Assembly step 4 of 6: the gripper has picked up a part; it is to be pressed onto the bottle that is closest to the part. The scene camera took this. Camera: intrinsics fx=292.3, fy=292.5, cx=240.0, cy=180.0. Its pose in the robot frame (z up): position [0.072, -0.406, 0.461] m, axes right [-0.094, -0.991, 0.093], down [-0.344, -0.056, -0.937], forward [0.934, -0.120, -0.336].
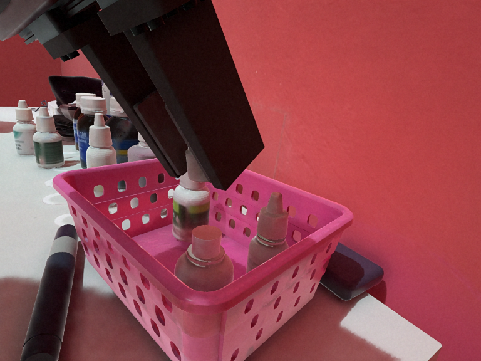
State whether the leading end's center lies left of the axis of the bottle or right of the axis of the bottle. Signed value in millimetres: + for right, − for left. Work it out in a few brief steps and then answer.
Leading end at (210, 173), bottle at (207, 232)
Gap along the axis ≈ 29.7 mm
Pushed straight on, it lands at (206, 231)
Its miss has a component of 0.3 px left
Scale that way ≈ 2.08 px/mm
Offset = 0.3 / 2.08 = 0.1 mm
Answer: -0.1
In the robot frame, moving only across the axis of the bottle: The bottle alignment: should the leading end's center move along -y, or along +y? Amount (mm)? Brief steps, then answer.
Move right ≈ 0.1 mm, along [-0.02, -1.00, 0.00]
Move farther from the camera ≈ -0.3 mm, along [1.00, -0.02, 0.00]
y: 0.1 × -1.0 + -0.3 × -0.02 = -0.1 mm
Answer: -y, 0.1 mm
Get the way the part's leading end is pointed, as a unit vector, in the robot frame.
[0.04, -0.25, -0.97]
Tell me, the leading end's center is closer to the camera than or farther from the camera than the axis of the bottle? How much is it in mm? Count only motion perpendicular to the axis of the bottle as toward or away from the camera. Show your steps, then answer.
Leading end at (210, 173), bottle at (207, 232)
Gap along the axis ≈ 29.7 mm
Pushed straight on, it lands at (206, 231)
Its miss has a component of 0.3 px farther from the camera
Scale that way ≈ 1.05 px/mm
Offset = 0.3 / 1.05 = 0.3 mm
Answer: Farther, 0.3 mm
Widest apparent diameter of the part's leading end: 44 px
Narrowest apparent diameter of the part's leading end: 16 px
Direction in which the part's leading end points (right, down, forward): [0.16, 0.91, 0.39]
